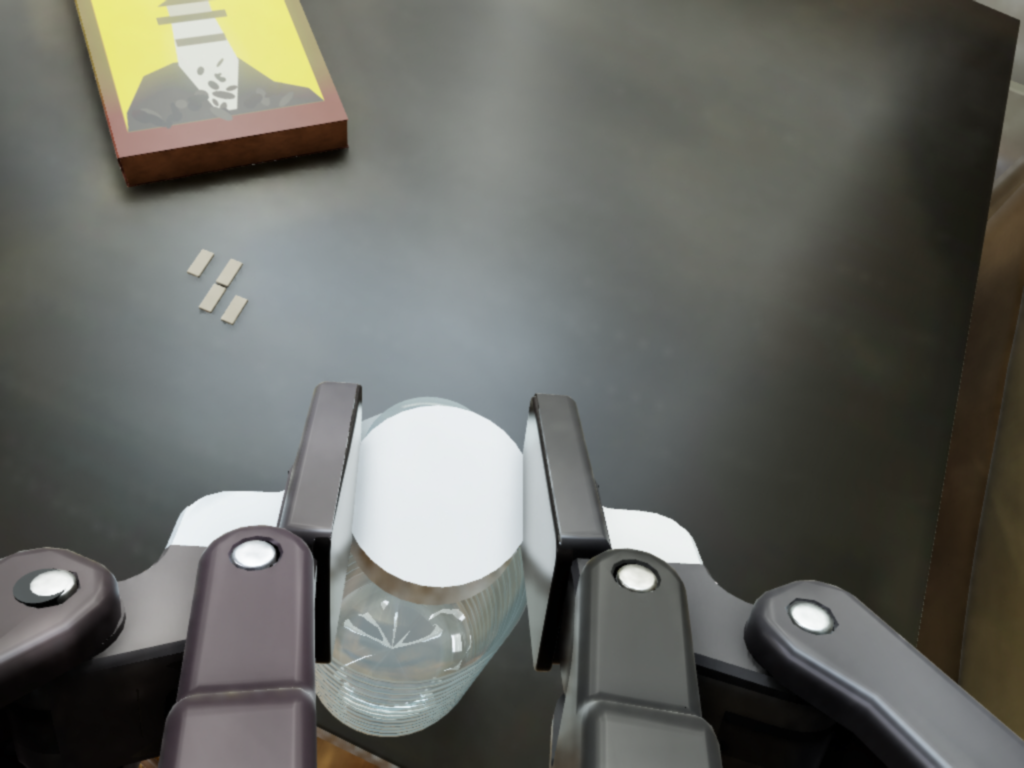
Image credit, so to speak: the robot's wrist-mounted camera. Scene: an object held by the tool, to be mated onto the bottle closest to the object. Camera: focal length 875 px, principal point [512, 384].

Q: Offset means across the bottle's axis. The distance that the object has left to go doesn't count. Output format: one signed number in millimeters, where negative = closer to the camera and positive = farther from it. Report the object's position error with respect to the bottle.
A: -13
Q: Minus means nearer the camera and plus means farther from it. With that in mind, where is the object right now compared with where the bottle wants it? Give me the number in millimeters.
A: -13 mm
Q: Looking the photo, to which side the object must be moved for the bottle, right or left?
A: Left
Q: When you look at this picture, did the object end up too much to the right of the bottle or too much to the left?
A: right
